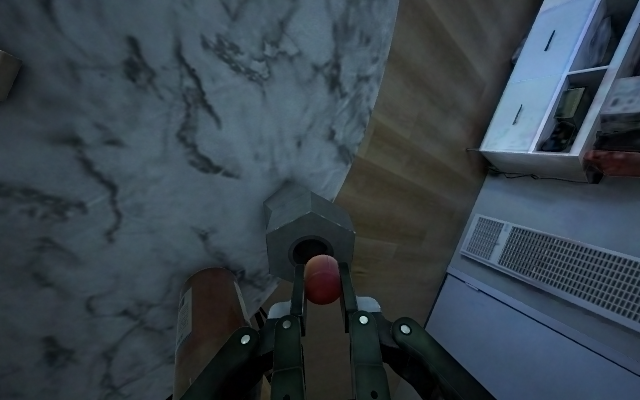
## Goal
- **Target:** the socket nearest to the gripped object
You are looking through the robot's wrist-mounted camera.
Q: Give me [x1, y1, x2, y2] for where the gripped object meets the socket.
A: [270, 210, 370, 310]
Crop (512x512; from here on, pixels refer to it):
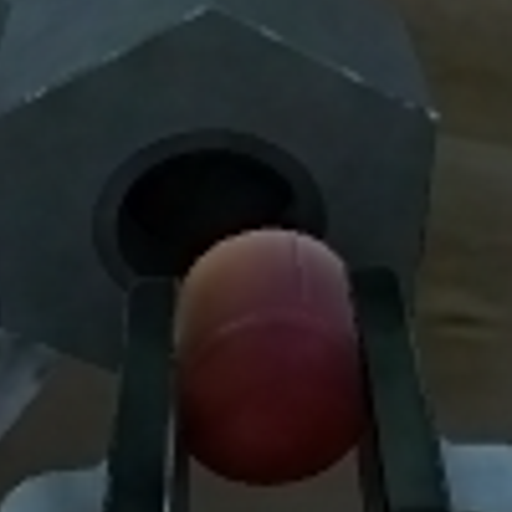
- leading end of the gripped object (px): [266, 309]
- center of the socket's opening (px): [209, 227]
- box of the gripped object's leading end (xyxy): [175, 228, 357, 387]
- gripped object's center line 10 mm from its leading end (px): [271, 356]
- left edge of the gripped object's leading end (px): [174, 316]
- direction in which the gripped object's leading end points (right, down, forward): [-0.05, -0.28, 0.96]
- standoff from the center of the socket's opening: 19 mm
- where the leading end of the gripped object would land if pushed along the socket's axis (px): [258, 221]
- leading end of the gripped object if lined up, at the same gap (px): [212, 317]

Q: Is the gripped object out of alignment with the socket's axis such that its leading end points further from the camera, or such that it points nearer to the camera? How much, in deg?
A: further, 9°

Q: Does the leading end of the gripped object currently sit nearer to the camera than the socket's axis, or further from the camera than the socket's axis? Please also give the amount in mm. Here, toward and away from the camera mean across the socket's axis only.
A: nearer, 1 mm
